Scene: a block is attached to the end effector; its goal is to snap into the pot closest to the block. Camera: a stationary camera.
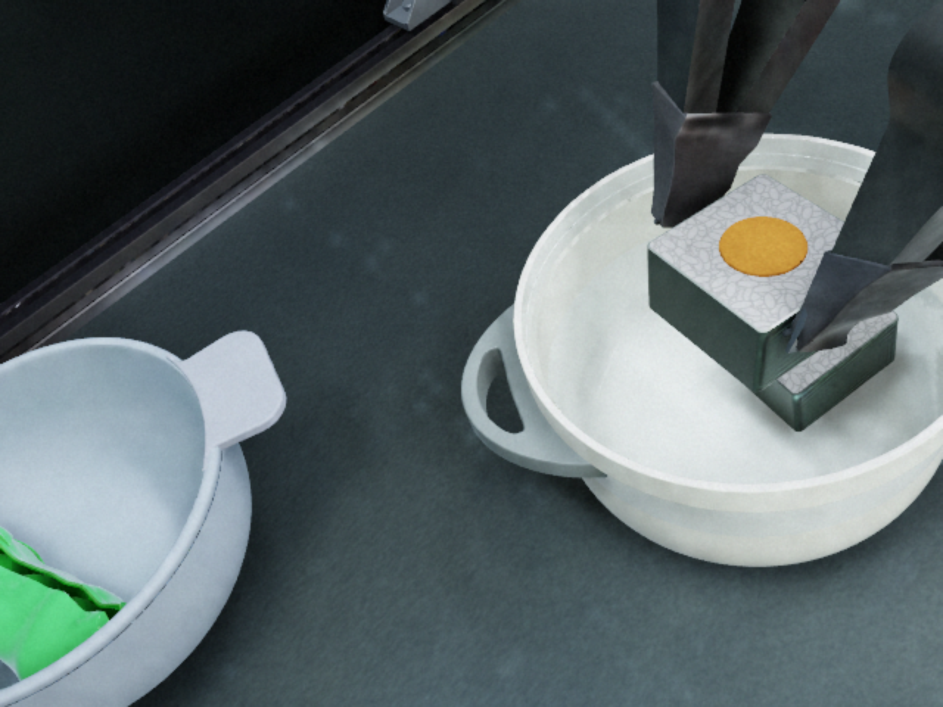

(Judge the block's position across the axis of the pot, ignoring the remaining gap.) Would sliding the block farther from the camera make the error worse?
No

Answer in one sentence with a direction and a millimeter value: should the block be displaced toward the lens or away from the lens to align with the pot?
It should be displaced 11.2 mm away from the lens.

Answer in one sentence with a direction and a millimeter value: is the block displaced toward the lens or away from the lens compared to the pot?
It is displaced 11.2 mm toward the lens.

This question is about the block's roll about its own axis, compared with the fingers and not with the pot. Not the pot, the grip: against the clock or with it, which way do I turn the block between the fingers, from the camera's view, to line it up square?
with

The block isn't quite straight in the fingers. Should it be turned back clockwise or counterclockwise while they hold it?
It should be turned back clockwise, 8.0 degrees.

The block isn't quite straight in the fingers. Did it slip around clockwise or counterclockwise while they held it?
It slipped around counterclockwise, 8.0 degrees.

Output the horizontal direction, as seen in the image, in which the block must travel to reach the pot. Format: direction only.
left

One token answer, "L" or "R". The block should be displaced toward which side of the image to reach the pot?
L

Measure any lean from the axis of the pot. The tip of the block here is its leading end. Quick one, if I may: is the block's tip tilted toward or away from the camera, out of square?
Toward

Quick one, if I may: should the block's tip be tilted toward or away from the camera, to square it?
Away

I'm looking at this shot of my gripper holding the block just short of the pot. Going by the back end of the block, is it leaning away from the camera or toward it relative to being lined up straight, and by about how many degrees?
Away from the camera, 3.1°

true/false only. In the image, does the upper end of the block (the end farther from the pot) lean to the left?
false

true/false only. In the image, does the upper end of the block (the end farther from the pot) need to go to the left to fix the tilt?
true
